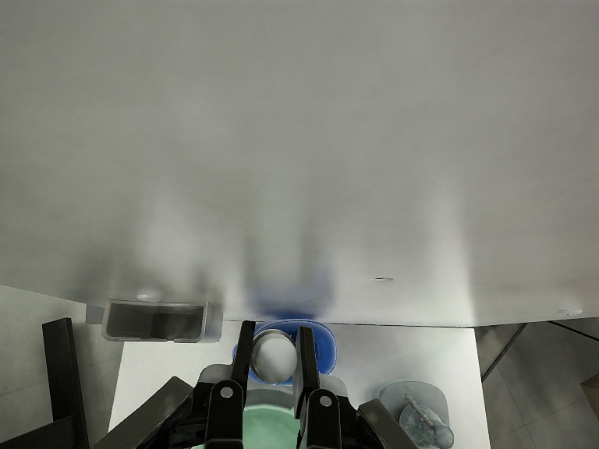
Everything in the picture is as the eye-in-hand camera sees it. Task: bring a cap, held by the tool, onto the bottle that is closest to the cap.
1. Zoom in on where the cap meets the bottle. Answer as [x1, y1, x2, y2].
[180, 280, 320, 420]
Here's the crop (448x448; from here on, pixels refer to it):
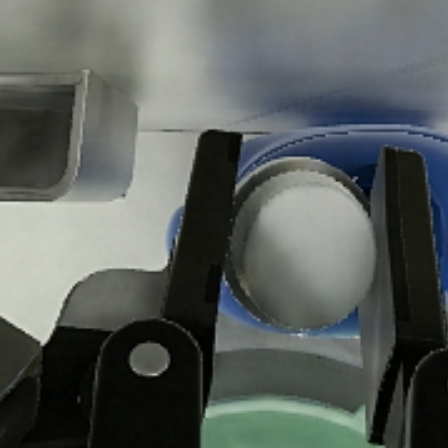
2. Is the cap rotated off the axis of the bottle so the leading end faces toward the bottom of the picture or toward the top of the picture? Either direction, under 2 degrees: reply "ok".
Up
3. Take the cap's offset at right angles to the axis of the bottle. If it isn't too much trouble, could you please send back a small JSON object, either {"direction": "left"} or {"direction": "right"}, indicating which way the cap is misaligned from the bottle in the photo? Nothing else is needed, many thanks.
{"direction": "left"}
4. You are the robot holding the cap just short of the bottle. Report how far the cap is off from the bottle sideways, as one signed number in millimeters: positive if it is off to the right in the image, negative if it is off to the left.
-14.9 mm
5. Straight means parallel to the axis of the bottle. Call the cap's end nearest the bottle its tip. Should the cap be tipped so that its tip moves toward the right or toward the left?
Its tip should move toward the right.
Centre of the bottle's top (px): [385, 235]
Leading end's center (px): [294, 238]
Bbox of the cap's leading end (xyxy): [216, 157, 371, 323]
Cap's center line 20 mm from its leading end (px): [306, 250]
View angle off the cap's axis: 7 degrees
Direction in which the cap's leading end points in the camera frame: [-0.16, 0.27, 0.95]
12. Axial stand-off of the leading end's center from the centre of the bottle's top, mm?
Can't tell exactly when looking along the axis: probably 0 to 10 mm. A side view would help.
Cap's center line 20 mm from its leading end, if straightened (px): [297, 242]
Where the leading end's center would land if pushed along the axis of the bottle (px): [294, 238]
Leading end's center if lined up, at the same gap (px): [387, 235]
